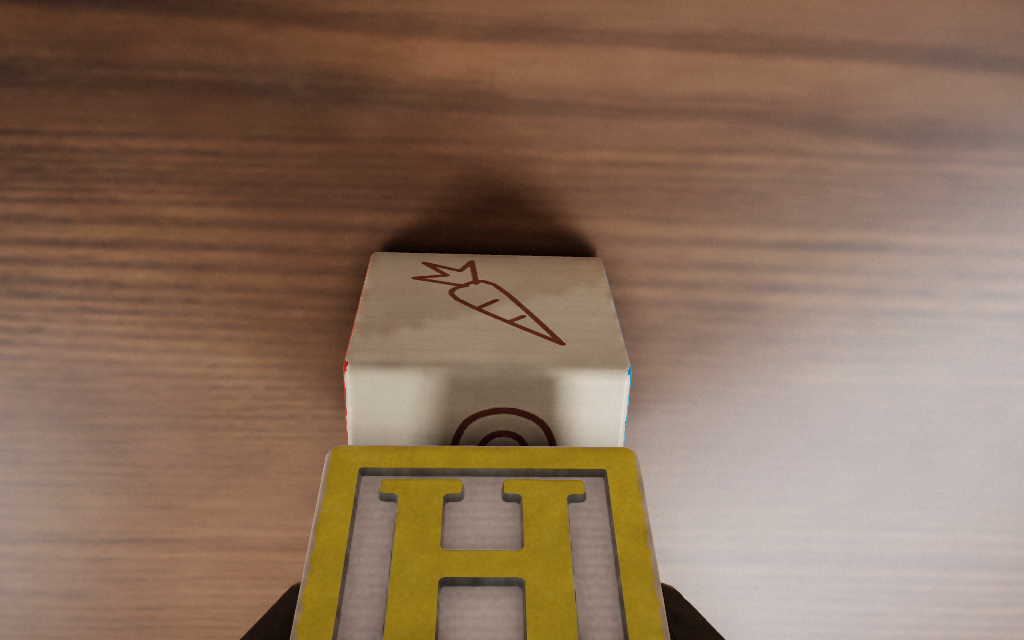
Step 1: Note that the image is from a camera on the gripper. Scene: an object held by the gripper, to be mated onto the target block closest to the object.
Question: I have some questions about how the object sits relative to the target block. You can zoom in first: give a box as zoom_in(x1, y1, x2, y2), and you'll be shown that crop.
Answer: zoom_in(230, 120, 750, 640)
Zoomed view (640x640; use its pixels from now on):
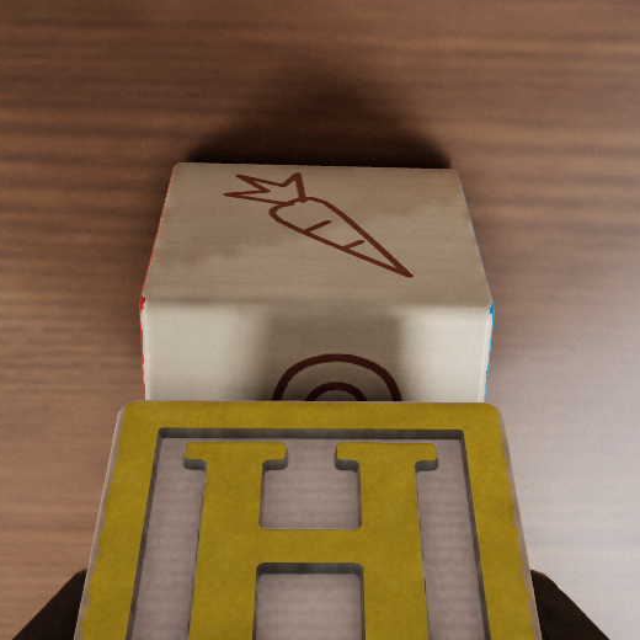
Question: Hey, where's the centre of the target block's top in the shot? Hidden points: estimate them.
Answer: (313, 449)
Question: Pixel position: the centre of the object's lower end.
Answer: (310, 528)
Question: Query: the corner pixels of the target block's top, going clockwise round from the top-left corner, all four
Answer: (135, 299), (499, 306), (469, 580), (148, 577)
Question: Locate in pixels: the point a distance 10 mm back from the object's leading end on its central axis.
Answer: (309, 628)
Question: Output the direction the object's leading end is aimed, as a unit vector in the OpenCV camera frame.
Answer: [-0.02, -0.58, 0.81]
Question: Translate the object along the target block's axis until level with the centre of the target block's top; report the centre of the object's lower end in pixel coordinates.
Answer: (310, 475)
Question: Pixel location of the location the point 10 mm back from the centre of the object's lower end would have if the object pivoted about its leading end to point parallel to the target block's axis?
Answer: (310, 614)
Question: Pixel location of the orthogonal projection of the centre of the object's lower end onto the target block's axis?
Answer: (314, 501)
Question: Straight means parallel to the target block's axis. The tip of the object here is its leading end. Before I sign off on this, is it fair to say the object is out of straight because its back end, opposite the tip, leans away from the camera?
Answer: Yes
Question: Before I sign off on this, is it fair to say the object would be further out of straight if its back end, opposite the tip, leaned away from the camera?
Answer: Yes
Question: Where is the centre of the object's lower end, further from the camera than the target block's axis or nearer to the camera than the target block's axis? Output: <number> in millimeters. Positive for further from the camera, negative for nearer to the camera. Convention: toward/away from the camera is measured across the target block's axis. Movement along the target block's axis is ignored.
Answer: 2.9
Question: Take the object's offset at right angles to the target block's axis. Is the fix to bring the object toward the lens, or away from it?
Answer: Toward the lens, 2.9 mm.
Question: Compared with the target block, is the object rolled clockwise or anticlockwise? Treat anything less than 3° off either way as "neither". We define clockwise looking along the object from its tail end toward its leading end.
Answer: neither
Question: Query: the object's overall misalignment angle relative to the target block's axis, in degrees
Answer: 8.6°
